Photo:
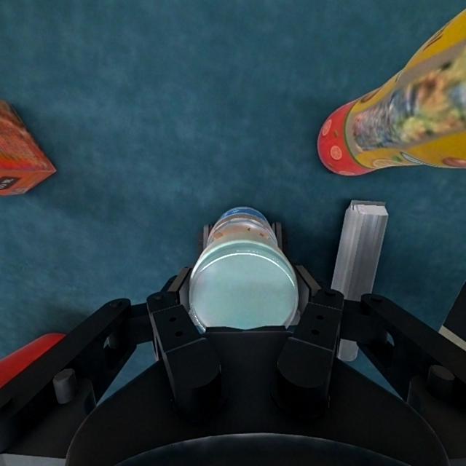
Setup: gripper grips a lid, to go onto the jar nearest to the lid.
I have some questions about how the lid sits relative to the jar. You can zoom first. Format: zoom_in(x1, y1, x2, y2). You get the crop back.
zoom_in(130, 170, 300, 340)
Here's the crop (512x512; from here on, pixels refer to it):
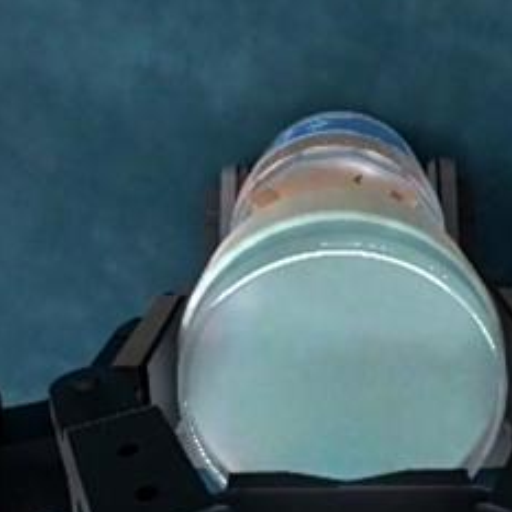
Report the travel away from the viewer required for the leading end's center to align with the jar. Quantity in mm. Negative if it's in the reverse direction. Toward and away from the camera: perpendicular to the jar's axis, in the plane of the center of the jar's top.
-6
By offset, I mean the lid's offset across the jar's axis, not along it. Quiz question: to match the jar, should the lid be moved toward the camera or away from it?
Toward it
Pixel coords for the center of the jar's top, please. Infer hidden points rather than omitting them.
[336, 264]
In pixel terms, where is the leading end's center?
[337, 326]
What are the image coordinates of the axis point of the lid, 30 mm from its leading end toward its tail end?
[341, 391]
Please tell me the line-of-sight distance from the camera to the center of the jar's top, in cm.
17.9 cm
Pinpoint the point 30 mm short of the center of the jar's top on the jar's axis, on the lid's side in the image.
[336, 309]
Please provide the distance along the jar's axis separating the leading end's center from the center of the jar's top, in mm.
26 mm
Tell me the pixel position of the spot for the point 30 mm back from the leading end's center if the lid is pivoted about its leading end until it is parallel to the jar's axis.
[337, 394]
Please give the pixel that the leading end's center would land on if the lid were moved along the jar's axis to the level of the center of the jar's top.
[337, 285]
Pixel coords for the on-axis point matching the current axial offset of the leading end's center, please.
[336, 301]
